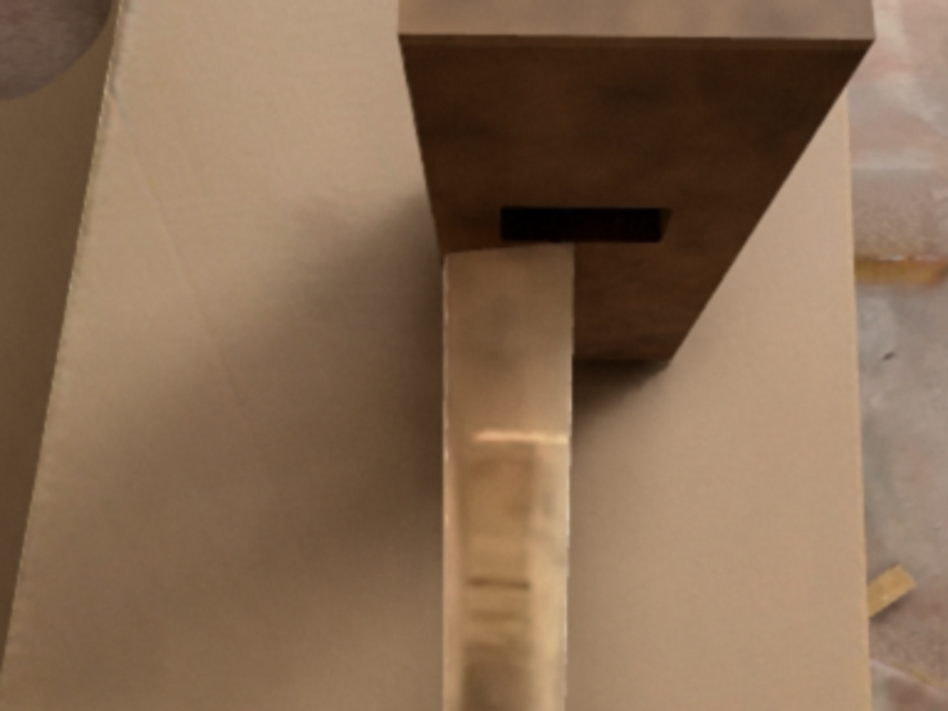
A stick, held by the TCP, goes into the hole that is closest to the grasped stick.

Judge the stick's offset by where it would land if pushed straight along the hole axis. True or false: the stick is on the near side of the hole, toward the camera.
False

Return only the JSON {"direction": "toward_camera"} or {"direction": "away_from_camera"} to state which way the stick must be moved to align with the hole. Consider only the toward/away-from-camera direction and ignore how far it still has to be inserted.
{"direction": "toward_camera"}

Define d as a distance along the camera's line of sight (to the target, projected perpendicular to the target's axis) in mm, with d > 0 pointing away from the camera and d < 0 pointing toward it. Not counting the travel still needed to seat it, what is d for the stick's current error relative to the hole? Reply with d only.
1

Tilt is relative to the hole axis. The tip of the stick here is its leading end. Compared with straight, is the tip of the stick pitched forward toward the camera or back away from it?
The tip is pitched forward toward the camera.

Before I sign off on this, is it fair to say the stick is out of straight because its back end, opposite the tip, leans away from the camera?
Yes

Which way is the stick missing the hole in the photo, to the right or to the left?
It's missing it to the left.

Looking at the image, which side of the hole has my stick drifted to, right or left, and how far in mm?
Left, 9 mm
